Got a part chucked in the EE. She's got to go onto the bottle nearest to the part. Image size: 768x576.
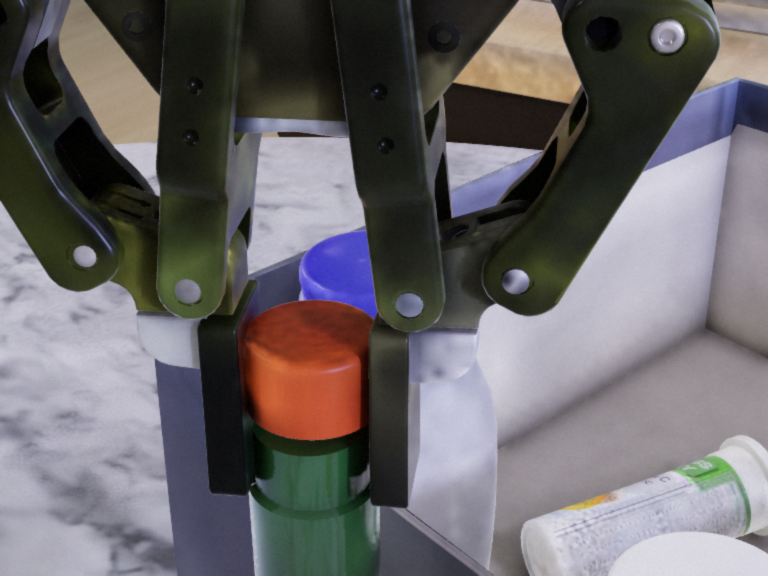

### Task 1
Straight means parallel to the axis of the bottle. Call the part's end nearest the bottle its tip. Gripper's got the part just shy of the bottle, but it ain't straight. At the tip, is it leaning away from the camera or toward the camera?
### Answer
Toward

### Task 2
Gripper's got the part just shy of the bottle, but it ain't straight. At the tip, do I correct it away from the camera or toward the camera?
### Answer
Away

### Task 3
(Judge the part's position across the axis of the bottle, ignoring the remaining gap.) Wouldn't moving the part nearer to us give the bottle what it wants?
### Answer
No

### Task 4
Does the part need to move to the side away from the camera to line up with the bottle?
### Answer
Yes

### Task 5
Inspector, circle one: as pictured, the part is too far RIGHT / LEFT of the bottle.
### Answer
Right

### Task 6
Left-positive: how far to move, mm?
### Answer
0.8 mm
